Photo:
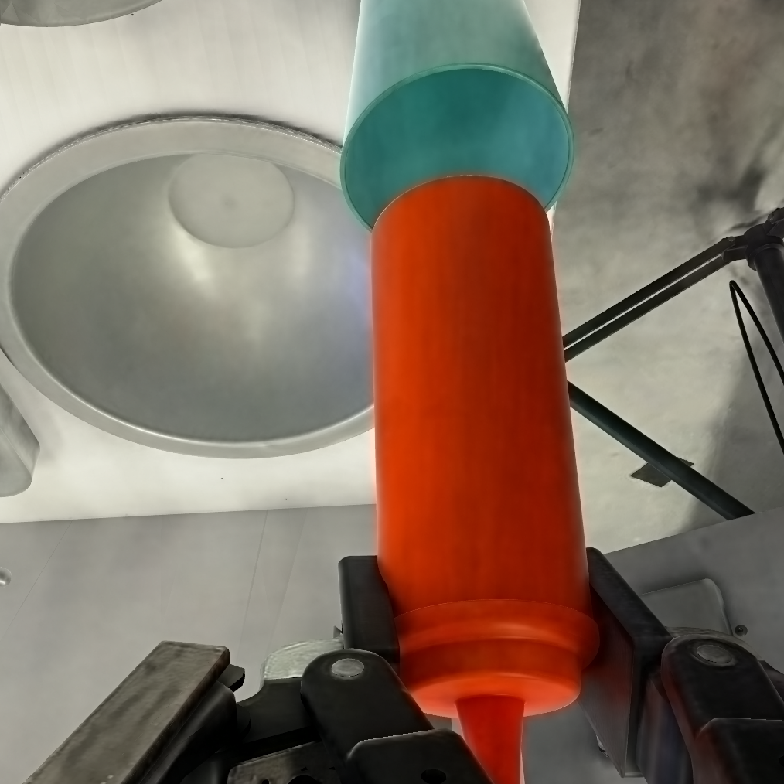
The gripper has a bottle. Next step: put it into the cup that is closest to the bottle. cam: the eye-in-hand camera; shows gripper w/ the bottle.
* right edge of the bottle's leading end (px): (549, 224)
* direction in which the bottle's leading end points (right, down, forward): [0.02, -0.89, 0.45]

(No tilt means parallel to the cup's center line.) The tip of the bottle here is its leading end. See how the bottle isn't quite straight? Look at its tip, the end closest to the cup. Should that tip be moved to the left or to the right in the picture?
Left

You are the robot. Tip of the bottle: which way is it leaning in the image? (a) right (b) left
a
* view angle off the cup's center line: 39°
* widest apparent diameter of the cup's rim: 227 px
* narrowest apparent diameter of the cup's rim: 179 px
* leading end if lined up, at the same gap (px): (462, 235)

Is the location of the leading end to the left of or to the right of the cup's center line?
left

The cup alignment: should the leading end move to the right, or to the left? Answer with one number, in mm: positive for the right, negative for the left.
0.8
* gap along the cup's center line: 19.9 mm

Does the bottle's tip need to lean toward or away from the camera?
It needs to lean away from the camera.
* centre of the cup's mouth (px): (455, 169)
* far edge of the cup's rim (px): (464, 251)
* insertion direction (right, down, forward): [0.01, -0.83, 0.55]
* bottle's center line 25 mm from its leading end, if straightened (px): (468, 330)
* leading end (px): (458, 236)
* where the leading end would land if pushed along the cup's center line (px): (451, 170)
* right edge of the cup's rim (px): (569, 151)
